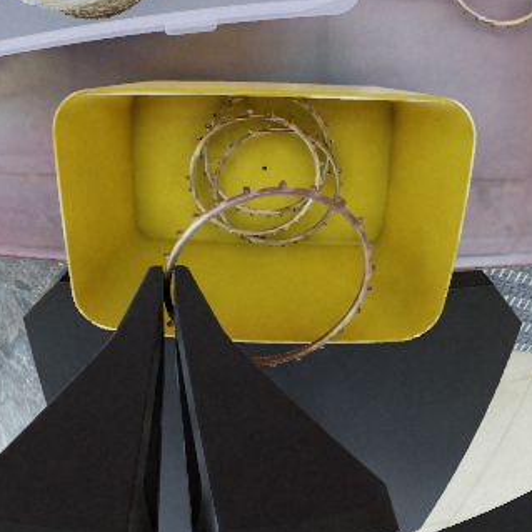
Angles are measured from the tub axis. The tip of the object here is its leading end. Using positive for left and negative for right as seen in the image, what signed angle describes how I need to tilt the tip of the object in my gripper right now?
-10.4°

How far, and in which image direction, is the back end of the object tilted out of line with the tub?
10.4° to the right

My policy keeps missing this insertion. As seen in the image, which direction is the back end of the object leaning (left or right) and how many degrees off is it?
Right, 10.4 degrees

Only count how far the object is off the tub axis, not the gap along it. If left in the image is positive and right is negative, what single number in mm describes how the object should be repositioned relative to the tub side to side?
+2 mm

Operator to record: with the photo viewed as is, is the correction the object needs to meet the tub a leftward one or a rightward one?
Leftward

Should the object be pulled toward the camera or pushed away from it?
pulled

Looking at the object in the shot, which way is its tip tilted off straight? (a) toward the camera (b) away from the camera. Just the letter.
a

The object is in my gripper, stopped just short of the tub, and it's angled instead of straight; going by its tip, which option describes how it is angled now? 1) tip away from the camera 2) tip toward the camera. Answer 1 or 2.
2

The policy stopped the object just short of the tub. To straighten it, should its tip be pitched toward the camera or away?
Its tip should be pitched away from the camera.
